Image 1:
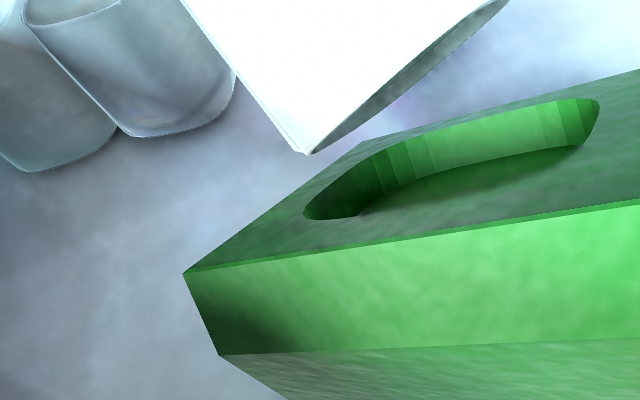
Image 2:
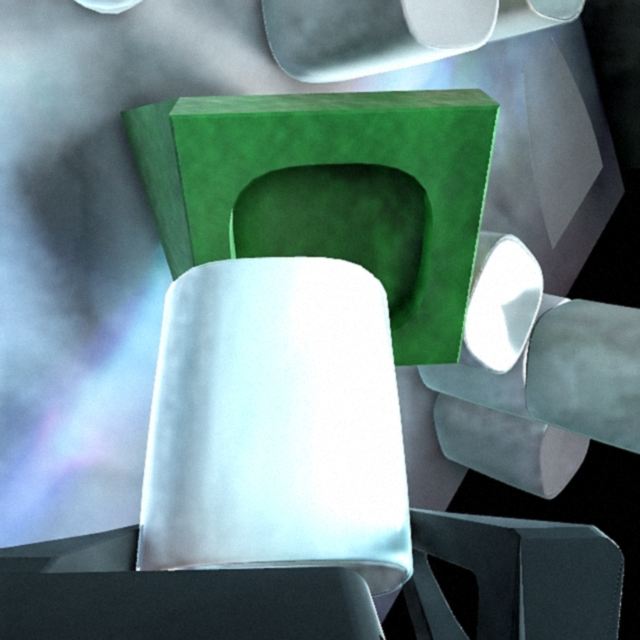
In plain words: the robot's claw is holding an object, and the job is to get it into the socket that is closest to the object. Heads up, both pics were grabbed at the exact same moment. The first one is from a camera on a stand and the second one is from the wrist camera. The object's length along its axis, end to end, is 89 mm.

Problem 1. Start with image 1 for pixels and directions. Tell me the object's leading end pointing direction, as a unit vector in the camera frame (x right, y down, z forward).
[0.62, 0.79, -0.02]
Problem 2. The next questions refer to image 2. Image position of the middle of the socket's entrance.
(332, 261)
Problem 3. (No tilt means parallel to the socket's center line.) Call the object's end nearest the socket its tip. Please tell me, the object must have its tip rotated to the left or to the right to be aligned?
To the left.
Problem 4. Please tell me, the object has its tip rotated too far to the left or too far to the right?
Too far to the right.
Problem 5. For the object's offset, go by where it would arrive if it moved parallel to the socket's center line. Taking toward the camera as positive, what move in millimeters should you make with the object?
10.4 mm
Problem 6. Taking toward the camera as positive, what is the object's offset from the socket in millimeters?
-10.4 mm
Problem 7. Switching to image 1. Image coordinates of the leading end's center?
(413, 74)
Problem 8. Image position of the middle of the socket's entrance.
(448, 155)
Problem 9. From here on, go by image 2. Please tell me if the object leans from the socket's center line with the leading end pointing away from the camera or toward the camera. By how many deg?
Toward, 22°
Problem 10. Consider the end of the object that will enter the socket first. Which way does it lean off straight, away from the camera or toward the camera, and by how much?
Toward the camera, 22°
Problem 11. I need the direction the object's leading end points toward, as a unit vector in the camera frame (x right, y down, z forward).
[-0.04, -0.84, 0.55]
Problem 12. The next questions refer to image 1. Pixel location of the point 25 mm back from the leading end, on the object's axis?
(363, 10)
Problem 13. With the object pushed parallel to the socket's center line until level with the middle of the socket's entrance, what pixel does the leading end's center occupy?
(435, 141)
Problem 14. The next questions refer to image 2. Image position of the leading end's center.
(279, 319)
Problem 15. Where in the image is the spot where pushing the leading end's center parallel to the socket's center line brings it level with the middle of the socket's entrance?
(279, 288)
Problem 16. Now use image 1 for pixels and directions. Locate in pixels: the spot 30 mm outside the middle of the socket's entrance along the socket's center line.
(414, 50)
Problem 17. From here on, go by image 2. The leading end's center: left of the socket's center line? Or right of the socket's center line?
Left
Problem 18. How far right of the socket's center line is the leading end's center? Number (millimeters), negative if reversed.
-21.1
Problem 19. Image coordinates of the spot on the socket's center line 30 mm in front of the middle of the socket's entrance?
(338, 303)
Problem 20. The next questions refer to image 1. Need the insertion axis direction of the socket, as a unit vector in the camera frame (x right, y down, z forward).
[0.35, 0.91, 0.23]
